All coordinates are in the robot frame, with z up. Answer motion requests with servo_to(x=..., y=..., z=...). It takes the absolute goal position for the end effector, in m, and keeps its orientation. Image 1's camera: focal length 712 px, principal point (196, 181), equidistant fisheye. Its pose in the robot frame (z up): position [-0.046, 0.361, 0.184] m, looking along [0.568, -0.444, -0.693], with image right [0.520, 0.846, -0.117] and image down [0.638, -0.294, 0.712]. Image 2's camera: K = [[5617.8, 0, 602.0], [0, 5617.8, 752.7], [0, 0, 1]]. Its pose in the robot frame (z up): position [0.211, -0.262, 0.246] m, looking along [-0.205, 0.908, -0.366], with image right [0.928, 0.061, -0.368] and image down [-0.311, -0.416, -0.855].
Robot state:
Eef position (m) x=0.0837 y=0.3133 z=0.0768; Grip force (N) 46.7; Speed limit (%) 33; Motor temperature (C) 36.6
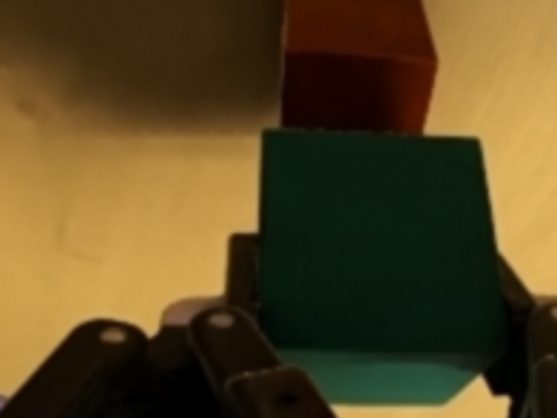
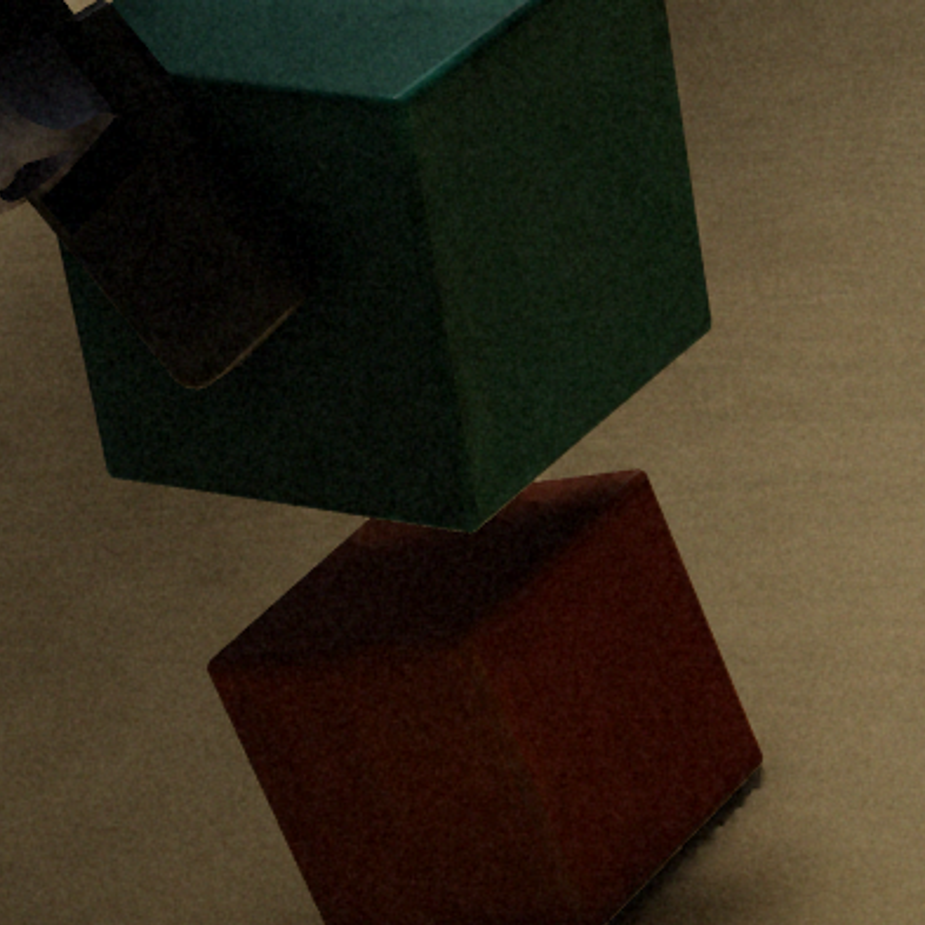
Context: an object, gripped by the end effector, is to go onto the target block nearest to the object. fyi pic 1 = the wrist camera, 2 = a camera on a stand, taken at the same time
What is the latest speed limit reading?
33%
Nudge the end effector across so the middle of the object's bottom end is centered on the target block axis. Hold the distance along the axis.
servo_to(x=0.0769, y=0.3158, z=0.0768)
